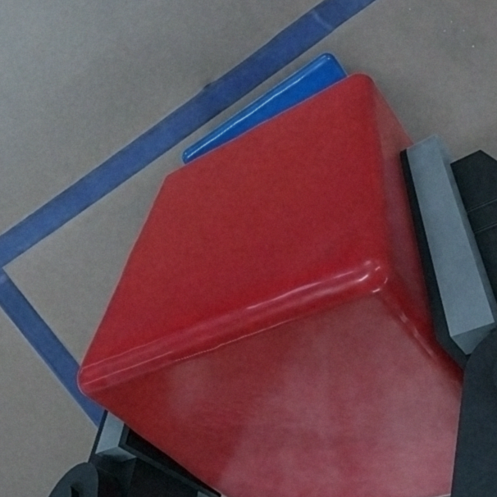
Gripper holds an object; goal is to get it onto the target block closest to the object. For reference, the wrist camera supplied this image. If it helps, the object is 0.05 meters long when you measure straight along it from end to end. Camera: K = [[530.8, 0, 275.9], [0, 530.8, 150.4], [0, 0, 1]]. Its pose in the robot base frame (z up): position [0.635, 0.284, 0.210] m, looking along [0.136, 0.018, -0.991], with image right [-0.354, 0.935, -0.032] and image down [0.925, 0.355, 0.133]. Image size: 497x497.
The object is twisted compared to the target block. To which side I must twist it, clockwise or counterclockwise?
Counterclockwise

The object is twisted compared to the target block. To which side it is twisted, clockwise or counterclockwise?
Clockwise

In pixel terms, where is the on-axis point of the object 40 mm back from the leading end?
[311, 373]

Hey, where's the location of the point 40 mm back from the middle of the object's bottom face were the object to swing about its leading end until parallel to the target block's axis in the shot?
[333, 272]

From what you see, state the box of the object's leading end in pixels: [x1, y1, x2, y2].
[163, 63, 473, 305]

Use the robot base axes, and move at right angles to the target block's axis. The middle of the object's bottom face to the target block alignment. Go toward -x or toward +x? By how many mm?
+x, 0.8 mm

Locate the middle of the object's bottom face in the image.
[319, 205]

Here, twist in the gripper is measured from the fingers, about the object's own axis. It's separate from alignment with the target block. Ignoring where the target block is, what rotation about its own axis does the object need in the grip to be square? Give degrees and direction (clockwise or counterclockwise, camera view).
2° counterclockwise

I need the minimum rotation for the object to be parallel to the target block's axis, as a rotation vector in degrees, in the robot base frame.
[6, -27, 0]

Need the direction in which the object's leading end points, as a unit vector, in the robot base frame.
[-0.45, -0.09, -0.89]

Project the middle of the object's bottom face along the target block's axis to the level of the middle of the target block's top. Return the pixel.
[314, 182]

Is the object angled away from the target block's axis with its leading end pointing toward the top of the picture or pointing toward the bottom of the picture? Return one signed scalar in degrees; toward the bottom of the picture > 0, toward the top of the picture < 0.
-27

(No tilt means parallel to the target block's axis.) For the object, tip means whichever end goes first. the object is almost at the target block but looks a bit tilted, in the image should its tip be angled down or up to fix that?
its tip should be angled down.

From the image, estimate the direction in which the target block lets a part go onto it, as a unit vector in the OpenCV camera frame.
[0.03, -0.13, 0.99]

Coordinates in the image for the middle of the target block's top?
[305, 182]

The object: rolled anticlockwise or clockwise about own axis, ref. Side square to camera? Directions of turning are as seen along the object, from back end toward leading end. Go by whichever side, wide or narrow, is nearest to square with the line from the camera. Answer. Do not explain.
anticlockwise

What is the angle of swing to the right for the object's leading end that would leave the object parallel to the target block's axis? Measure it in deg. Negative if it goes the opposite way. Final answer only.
-4

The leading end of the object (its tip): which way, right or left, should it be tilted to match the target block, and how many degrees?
Left, 4°

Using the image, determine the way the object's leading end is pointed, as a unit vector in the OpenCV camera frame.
[0.10, -0.56, 0.82]

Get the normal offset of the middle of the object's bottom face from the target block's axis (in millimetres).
2.4 mm
